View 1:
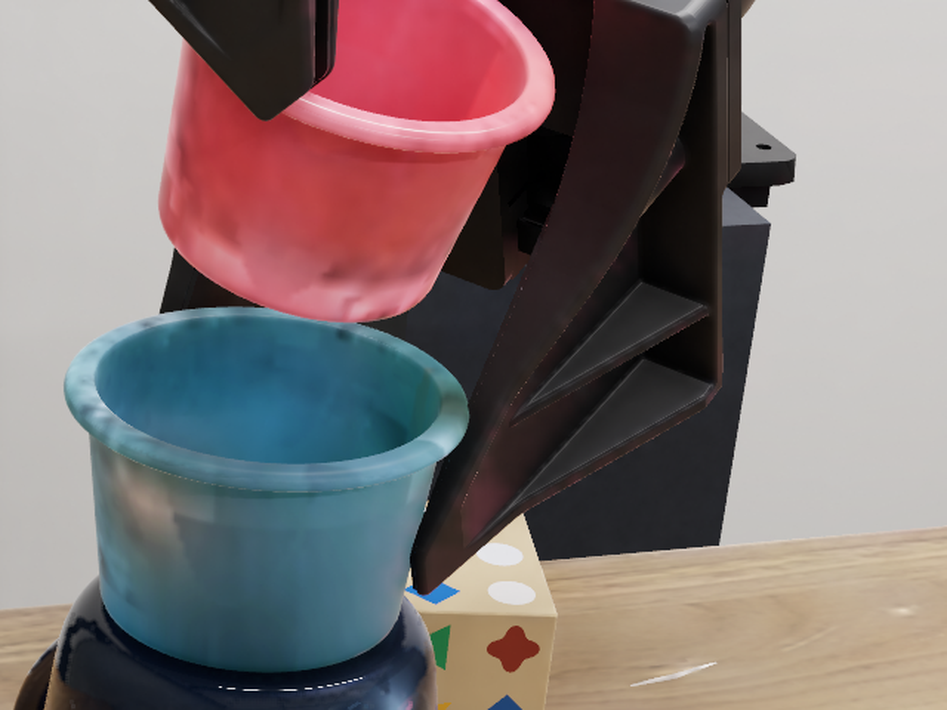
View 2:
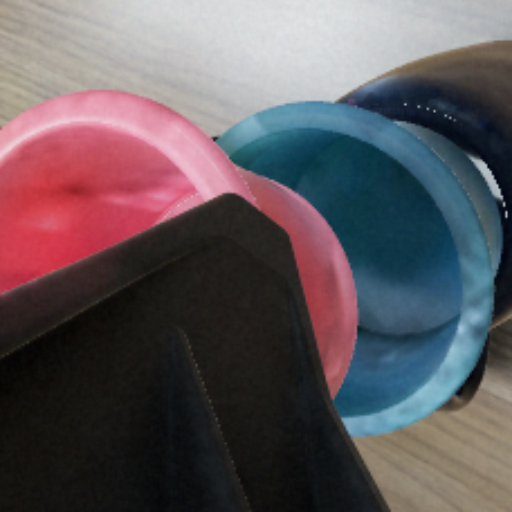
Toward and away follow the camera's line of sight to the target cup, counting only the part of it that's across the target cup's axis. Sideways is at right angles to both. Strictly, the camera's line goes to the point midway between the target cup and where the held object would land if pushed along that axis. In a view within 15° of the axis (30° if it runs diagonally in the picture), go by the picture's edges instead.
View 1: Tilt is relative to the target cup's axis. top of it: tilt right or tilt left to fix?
left
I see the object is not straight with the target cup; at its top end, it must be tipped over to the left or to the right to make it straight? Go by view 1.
It must be tipped to the left.
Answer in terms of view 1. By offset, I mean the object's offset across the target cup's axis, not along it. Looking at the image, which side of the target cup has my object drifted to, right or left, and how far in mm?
Right, 2.6 mm
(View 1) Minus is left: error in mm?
2.6 mm
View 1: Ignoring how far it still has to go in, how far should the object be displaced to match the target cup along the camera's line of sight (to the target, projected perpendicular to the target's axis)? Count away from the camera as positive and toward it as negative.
-1.1 mm
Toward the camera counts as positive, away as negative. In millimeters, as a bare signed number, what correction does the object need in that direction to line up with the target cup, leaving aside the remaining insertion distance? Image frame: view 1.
1.1
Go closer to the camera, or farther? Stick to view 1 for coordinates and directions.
Closer.
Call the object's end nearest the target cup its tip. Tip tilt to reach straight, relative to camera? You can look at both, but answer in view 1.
10° toward the camera.
